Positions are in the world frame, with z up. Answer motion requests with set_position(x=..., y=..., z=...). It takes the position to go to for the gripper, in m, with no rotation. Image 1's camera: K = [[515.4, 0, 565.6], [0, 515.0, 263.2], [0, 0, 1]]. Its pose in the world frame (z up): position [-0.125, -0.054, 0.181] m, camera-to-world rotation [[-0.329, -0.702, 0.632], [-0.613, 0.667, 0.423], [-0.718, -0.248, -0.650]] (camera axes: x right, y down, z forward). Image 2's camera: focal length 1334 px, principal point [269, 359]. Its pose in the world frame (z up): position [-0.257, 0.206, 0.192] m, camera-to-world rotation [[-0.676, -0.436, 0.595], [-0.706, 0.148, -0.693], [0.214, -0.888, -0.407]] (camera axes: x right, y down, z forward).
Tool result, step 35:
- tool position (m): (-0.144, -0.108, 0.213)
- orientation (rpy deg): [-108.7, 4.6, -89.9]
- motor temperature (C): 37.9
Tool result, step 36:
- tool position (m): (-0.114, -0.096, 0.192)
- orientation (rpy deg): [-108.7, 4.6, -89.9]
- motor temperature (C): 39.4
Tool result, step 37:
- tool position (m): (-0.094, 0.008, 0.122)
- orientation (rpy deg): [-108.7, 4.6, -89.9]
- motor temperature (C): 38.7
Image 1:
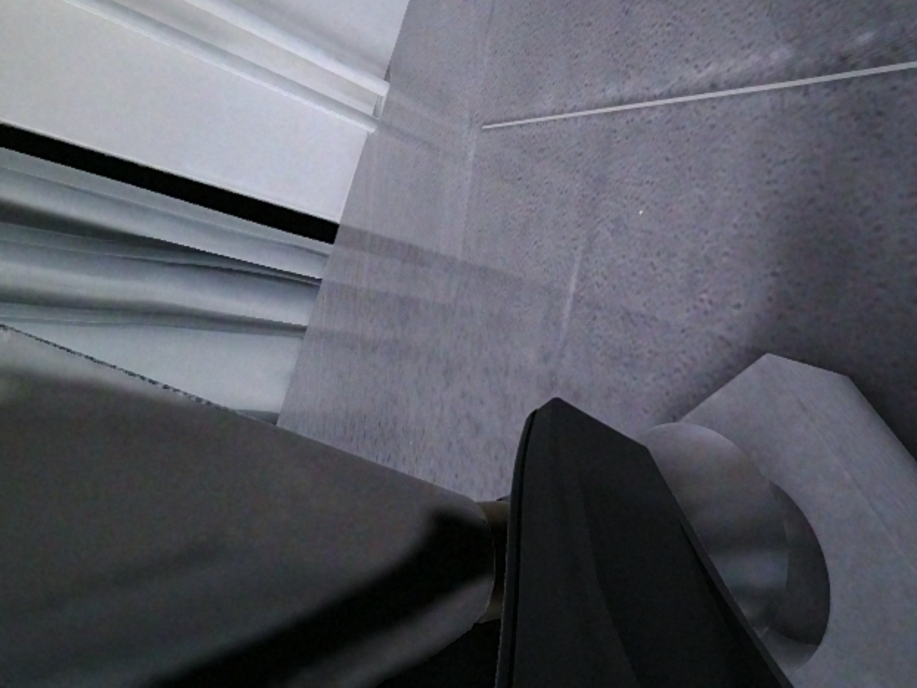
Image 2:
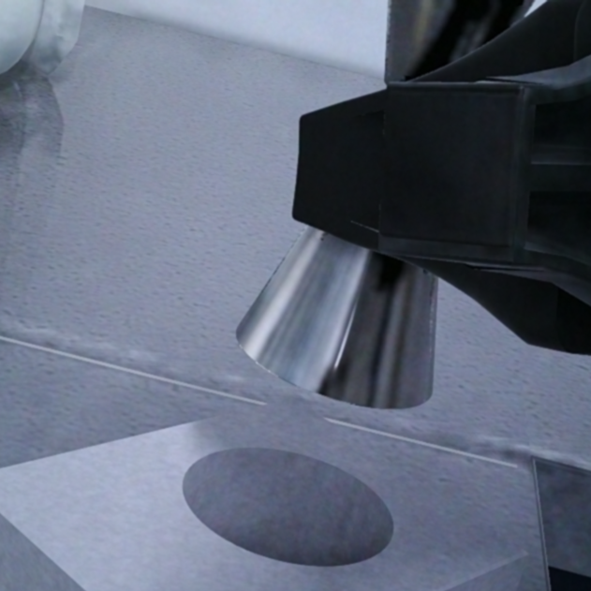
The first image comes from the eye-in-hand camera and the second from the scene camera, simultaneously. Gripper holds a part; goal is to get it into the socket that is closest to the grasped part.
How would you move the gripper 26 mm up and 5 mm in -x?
set_position(x=-0.099, y=0.008, z=0.148)

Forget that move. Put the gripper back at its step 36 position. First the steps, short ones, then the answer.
Now at (-0.094, 0.008, 0.122)
Move by (-0.020, -0.104, 0.070)
x: -0.094 - 0.020 = -0.114
y: 0.008 - 0.104 = -0.096
z: 0.122 + 0.070 = 0.192
Final answer: set_position(x=-0.114, y=-0.096, z=0.192)
